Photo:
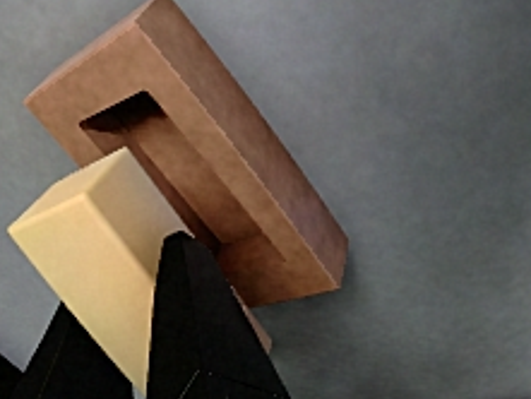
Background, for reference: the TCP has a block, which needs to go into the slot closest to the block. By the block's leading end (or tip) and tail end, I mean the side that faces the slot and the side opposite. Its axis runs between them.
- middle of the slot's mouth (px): (184, 195)
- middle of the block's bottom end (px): (167, 265)
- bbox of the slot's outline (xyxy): [78, 93, 285, 273]
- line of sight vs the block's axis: 41°
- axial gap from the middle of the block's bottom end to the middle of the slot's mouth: 25.6 mm
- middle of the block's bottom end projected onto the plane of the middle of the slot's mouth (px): (202, 192)

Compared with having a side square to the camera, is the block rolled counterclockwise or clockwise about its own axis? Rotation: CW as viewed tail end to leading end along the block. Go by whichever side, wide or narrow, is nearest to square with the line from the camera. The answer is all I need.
clockwise

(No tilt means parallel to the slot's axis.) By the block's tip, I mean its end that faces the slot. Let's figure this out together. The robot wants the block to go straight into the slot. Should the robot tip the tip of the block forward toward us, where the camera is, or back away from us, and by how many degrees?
Forward toward us, 14 degrees.

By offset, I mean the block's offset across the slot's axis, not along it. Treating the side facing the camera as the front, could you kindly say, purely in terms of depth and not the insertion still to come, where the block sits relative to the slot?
In front of it

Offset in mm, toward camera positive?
4.0 mm
